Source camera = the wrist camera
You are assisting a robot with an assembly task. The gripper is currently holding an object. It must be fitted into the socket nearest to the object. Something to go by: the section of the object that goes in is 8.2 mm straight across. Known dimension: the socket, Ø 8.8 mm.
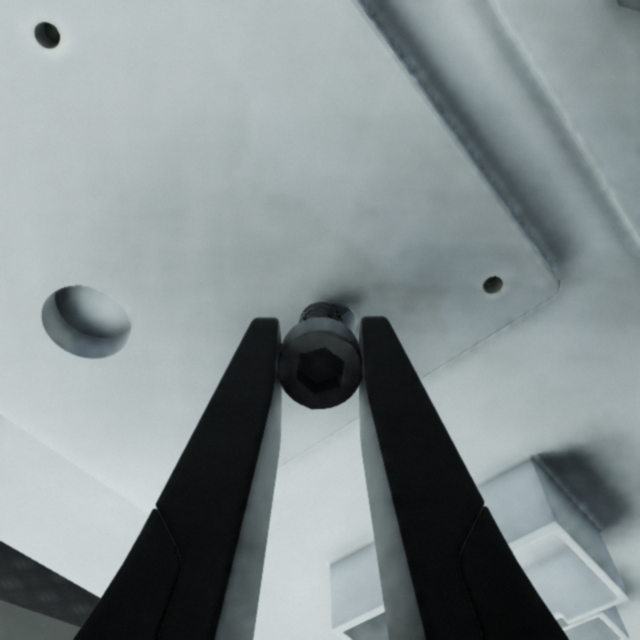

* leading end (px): (320, 321)
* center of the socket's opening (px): (334, 323)
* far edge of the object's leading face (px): (321, 342)
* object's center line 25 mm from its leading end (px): (320, 364)
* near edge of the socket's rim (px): (333, 304)
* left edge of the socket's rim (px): (311, 324)
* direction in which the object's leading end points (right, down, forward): [0.00, -0.26, 0.97]
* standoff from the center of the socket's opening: 2.9 mm
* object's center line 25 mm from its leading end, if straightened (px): (323, 406)
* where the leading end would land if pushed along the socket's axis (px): (320, 313)

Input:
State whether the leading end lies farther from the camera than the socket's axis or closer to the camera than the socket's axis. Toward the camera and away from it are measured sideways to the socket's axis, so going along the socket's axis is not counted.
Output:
closer

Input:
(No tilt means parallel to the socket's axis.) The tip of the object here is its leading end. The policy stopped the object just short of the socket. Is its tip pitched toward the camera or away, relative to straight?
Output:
Its tip is pitched away from the camera.

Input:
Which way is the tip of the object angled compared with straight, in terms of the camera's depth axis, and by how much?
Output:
Away from the camera, 18°

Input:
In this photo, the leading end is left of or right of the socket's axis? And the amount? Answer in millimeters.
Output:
left, 2.6 mm

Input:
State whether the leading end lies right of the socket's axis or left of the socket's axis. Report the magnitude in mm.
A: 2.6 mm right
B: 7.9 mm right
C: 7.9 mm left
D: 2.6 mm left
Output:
D
